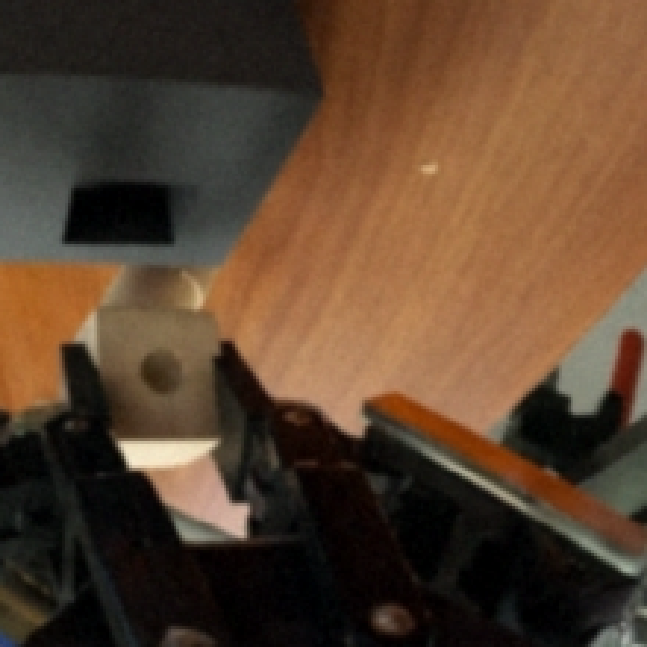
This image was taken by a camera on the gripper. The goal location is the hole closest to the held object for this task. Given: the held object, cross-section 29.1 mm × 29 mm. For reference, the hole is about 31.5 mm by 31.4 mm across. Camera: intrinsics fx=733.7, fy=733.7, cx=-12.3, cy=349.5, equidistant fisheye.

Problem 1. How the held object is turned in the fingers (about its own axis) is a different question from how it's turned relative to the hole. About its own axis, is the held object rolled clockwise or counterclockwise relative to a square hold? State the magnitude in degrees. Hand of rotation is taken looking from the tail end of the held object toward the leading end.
9° clockwise
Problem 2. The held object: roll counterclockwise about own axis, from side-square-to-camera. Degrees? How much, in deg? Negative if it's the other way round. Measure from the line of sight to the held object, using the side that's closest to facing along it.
-19
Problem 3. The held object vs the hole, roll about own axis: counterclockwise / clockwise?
clockwise
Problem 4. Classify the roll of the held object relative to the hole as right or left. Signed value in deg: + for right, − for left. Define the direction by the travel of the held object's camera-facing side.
+6
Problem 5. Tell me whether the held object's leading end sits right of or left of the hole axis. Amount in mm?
0.3 mm right
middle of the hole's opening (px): (127, 216)
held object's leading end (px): (137, 330)
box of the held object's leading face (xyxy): [66, 303, 216, 353]
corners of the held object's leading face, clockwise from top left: (94, 303), (216, 310), (173, 353), (66, 349)
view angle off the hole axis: 59°
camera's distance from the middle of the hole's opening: 19.0 cm
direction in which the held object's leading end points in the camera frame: [0.00, -0.94, 0.35]
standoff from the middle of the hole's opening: 31.4 mm
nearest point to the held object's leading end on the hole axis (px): (136, 330)
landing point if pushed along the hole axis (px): (128, 217)
